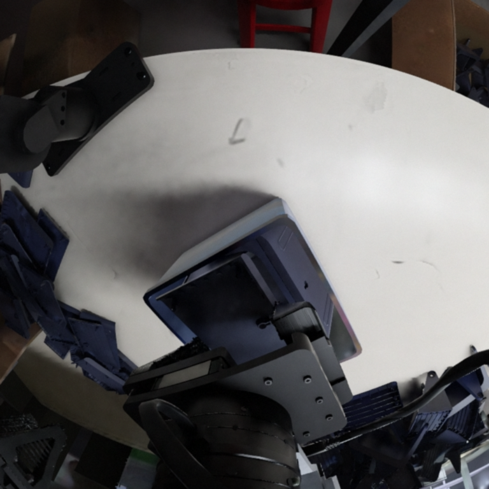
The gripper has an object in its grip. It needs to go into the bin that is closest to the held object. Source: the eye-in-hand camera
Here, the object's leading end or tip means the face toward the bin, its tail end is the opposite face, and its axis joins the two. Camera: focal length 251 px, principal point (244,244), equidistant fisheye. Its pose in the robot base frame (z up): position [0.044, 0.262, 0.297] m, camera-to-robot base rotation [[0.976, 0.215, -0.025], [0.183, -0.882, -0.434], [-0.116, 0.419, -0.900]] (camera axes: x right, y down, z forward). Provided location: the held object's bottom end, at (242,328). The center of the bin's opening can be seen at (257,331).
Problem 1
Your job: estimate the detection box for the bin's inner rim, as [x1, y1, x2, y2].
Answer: [145, 220, 359, 390]

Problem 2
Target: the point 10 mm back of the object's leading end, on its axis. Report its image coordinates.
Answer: (244,337)

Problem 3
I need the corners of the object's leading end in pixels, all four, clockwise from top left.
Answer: (161,298), (248,254), (305,346), (239,373)

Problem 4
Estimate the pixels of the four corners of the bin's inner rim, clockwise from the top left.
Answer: (145,297), (286,220), (359,352), (239,390)

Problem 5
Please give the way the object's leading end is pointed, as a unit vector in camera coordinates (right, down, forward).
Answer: [-0.11, -0.47, 0.87]

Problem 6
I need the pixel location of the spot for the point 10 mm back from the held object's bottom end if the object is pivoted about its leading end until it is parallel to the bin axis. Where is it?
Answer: (241,336)

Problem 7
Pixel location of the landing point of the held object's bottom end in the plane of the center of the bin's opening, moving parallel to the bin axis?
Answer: (244,316)

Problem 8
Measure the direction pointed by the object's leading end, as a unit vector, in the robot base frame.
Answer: [-0.24, 0.02, -0.97]

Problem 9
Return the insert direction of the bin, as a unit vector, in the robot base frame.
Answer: [0.00, 0.00, -1.00]

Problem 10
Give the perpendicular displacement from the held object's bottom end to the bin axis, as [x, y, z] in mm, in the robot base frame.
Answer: [15.0, -15.9, 0.0]

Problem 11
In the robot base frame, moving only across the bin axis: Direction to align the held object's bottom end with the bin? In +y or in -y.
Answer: -y

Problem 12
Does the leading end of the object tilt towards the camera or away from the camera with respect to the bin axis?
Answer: Towards

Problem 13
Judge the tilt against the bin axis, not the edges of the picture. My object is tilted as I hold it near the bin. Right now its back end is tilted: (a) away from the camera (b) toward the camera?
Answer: a

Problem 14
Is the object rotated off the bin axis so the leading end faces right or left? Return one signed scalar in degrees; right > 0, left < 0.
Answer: -13

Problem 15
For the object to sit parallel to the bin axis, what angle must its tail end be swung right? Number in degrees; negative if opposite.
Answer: -13

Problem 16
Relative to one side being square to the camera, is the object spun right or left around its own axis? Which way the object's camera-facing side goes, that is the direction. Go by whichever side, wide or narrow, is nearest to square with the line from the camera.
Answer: Left

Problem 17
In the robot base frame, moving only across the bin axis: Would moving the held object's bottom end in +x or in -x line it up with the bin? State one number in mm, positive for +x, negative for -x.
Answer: +15.0

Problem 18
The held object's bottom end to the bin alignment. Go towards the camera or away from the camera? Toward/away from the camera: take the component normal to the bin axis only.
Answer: Away

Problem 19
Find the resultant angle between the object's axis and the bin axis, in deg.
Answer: 14
